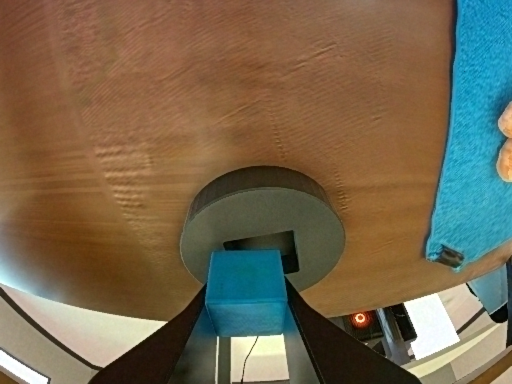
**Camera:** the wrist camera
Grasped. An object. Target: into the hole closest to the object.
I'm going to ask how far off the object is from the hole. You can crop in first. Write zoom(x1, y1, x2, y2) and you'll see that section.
zoom(170, 150, 370, 350)
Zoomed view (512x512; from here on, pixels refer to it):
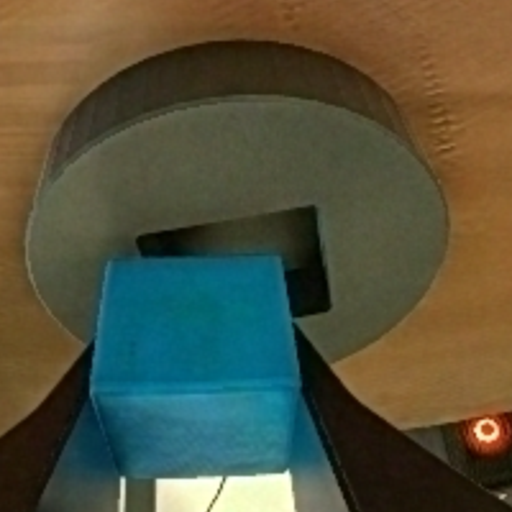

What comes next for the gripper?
Swing the object's tail end 5° away from the viewer, pivoting on its leading end. Roll it 10° anticlockwise, as seen from its tail end. Shift the object 9 mm to the right and 2 mm away from the viewer. Then push it straight in.

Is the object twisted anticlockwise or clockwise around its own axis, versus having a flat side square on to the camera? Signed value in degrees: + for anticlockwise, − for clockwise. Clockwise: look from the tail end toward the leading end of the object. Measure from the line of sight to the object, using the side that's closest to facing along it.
2

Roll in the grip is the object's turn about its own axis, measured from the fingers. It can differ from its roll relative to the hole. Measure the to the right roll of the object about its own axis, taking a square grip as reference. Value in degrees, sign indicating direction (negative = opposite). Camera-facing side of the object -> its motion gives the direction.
1
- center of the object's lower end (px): (197, 309)
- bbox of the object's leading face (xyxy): [106, 248, 281, 357]
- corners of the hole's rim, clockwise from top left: (132, 235), (320, 203), (332, 311), (176, 336)
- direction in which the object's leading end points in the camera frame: [-0.04, -0.48, 0.88]
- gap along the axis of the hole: 9 mm
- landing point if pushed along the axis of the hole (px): (196, 272)
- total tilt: 5°
